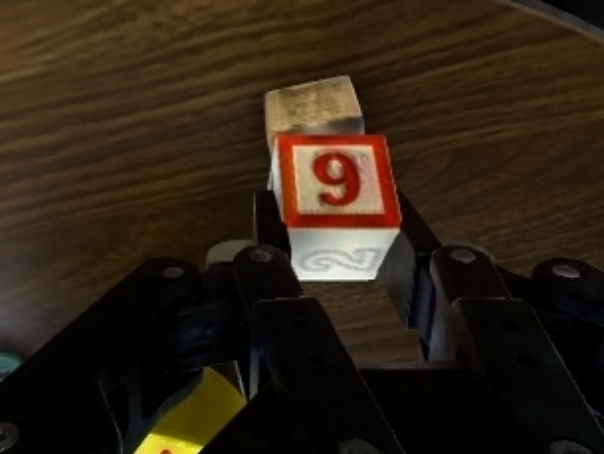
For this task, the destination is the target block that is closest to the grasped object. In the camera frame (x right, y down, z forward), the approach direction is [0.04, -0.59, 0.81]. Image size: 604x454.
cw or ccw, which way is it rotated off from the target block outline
cw
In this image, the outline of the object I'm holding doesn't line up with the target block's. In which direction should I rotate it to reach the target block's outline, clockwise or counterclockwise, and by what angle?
Counterclockwise, 16°.
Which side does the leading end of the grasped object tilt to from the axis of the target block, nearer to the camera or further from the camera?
nearer
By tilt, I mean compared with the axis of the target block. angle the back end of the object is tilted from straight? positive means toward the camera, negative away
-21°
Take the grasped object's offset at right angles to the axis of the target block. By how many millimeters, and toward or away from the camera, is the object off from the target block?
4.2 mm toward the camera.
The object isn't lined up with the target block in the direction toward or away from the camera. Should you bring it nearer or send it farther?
Farther
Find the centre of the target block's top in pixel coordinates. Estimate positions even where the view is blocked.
(320, 164)
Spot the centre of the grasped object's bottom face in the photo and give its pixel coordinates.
(321, 165)
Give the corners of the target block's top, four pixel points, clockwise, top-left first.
(264, 133), (363, 113), (373, 193), (282, 209)
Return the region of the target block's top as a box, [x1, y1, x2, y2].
[264, 113, 373, 209]
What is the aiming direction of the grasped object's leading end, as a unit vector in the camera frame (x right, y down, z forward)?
[0.00, -0.84, 0.54]
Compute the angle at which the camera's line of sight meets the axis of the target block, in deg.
34 deg
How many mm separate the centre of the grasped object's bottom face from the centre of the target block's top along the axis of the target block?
7.0 mm
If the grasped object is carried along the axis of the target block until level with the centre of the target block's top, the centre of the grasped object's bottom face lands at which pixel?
(319, 153)
